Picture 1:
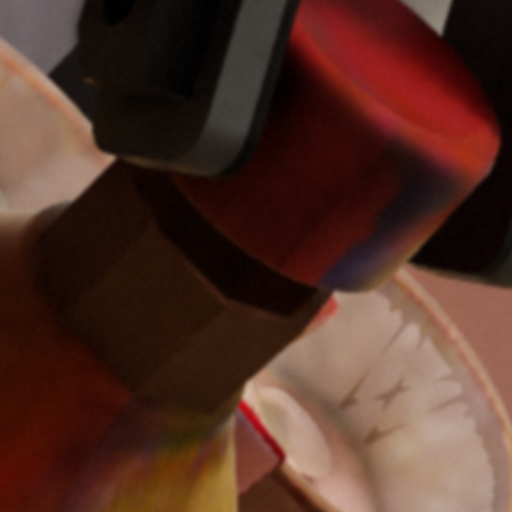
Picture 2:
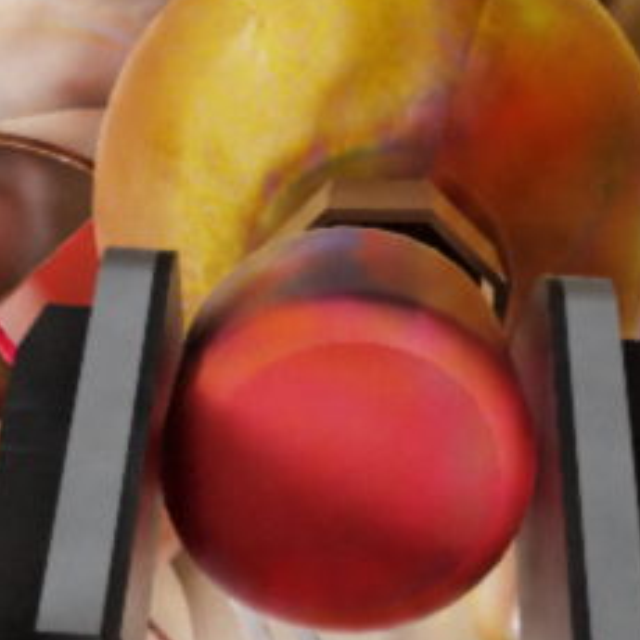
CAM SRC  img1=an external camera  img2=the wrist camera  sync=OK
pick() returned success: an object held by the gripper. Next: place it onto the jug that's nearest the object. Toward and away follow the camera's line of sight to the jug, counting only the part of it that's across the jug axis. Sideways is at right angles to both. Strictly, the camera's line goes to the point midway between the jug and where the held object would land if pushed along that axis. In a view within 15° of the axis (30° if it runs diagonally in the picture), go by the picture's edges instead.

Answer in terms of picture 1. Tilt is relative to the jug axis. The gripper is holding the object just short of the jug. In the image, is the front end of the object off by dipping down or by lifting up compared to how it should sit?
down
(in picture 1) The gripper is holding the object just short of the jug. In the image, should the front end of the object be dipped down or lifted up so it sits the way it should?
up
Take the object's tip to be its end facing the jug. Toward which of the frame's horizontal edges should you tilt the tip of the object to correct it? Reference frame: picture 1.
Toward the top edge
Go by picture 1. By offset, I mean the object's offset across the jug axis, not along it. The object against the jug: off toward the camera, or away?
away
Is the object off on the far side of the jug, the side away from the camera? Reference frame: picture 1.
Yes
